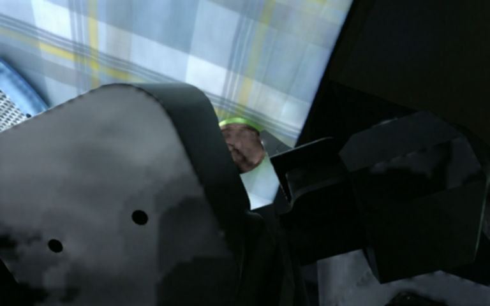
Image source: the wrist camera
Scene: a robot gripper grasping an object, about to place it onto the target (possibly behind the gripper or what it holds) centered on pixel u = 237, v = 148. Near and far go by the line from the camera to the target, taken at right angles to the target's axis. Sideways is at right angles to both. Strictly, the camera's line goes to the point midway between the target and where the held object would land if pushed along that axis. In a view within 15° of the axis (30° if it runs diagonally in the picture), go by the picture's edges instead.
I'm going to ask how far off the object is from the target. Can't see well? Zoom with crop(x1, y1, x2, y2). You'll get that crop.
crop(190, 90, 300, 200)
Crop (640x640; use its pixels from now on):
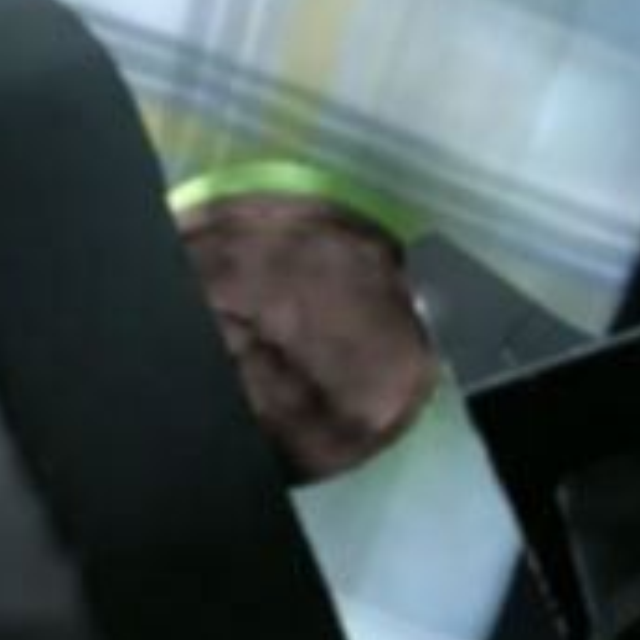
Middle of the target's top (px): [275, 339]
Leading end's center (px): [262, 335]
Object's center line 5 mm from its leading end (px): [261, 356]
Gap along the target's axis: 6.2 mm
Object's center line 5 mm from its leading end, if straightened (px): [253, 355]
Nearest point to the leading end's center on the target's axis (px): [265, 363]
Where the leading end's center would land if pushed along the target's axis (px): [273, 311]

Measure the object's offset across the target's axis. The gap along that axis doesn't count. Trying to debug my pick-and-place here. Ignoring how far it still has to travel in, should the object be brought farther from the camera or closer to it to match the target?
Farther

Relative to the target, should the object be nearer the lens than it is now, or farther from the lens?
Farther

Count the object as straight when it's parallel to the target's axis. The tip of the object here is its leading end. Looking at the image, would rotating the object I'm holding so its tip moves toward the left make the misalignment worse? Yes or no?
Yes

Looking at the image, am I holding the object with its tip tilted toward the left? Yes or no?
Yes
